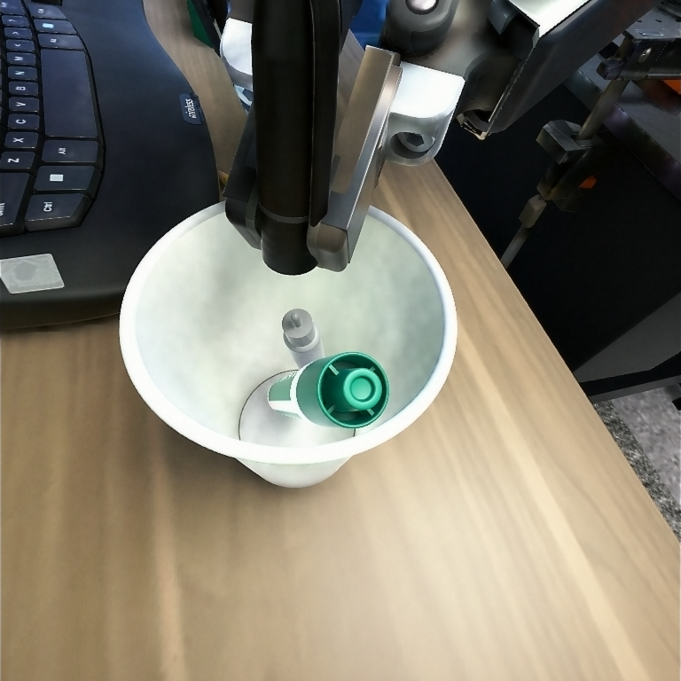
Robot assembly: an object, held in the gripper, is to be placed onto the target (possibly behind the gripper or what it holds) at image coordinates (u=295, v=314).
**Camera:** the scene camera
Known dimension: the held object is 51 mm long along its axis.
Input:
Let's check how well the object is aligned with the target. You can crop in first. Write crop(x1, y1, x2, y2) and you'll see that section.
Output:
crop(150, 90, 440, 380)
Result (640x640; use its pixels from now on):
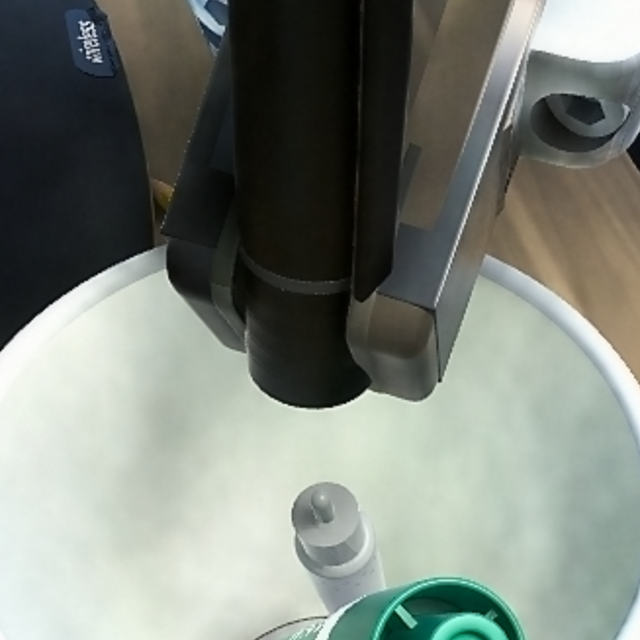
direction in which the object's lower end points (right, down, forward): [-0.11, 0.56, 0.82]

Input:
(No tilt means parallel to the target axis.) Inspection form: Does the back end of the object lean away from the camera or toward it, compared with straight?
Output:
The back end leans 3° away from the camera.

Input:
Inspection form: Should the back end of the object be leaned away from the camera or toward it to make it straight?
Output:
The back end should be leaned 3° toward the camera.
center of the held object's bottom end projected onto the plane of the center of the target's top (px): (314, 515)
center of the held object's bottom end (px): (312, 362)
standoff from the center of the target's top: 26.4 mm
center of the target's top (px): (320, 494)

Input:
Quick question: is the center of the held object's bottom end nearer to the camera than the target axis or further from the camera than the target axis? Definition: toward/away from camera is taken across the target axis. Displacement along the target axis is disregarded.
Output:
nearer
